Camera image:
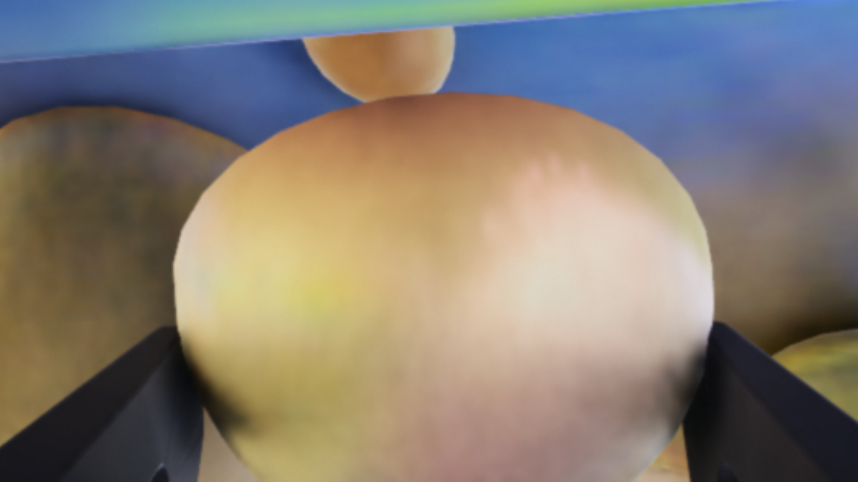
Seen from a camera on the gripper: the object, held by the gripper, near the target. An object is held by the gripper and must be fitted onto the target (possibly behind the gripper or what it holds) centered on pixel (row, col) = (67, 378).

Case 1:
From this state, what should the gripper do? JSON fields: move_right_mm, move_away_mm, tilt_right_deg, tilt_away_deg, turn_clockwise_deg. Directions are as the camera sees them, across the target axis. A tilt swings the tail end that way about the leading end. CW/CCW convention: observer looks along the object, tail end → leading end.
{"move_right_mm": -4.8, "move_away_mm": -7.8, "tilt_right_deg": 5, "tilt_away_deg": -1, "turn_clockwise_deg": 0}
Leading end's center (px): [447, 294]
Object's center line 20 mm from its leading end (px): [450, 460]
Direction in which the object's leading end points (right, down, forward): [-0.02, -0.71, 0.70]
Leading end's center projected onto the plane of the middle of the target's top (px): [423, 113]
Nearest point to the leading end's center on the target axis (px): [395, 248]
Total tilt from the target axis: 4.9 degrees
